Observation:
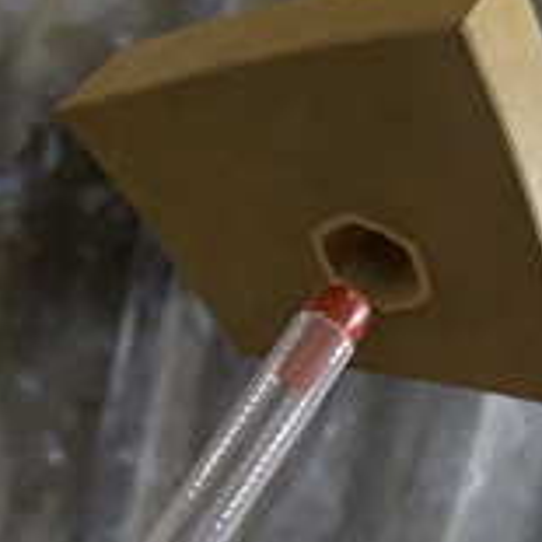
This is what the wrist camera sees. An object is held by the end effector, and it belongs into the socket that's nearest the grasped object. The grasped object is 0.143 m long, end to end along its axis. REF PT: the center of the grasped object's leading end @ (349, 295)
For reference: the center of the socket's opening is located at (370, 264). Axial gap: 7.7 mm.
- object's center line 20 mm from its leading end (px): (260, 428)
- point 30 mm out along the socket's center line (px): (253, 441)
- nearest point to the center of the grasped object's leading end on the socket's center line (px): (344, 304)
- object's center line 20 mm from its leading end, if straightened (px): (268, 418)

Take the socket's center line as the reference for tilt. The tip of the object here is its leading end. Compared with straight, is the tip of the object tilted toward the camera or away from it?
The tip is tilted 12.3° toward the camera.
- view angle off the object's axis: 65.7°
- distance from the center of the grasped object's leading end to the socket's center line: 2.3 mm
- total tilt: 12.3°
